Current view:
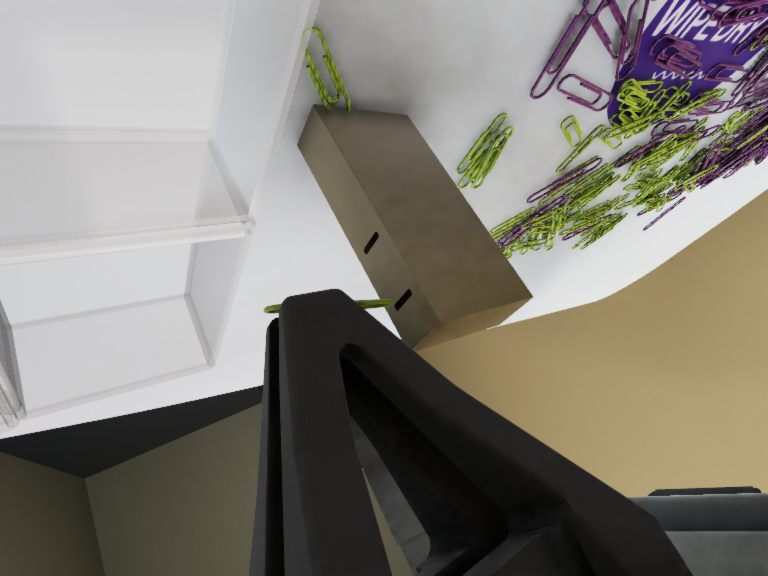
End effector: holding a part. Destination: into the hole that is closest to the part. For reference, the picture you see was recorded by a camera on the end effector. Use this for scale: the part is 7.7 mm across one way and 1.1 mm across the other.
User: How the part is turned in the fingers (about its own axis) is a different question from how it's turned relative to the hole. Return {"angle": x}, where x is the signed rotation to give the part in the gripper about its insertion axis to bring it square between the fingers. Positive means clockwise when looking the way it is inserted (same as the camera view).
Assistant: {"angle": -21}
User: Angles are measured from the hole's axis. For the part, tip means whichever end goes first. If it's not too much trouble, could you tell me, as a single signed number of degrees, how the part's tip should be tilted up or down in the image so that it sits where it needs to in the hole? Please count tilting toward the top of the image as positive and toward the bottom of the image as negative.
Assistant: +8°
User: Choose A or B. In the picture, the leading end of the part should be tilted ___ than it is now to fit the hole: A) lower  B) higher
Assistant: B
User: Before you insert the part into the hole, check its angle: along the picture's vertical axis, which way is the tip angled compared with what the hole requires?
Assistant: Down
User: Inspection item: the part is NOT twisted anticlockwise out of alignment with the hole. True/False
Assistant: True
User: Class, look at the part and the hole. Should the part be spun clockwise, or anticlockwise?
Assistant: anticlockwise
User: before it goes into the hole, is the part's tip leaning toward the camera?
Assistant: yes
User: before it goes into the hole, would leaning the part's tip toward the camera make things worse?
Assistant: yes
